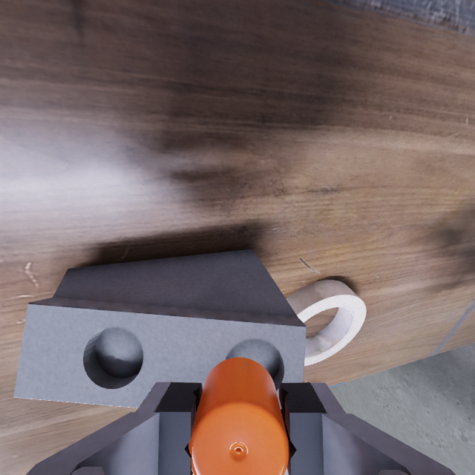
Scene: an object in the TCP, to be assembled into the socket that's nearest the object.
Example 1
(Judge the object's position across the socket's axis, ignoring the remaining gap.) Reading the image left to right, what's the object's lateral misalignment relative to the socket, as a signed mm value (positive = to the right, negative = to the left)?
-7.3 mm
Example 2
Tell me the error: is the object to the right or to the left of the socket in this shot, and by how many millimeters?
To the left, 7.3 millimeters
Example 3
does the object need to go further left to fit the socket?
no
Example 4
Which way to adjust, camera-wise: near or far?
Far.
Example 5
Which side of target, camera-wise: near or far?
Near.
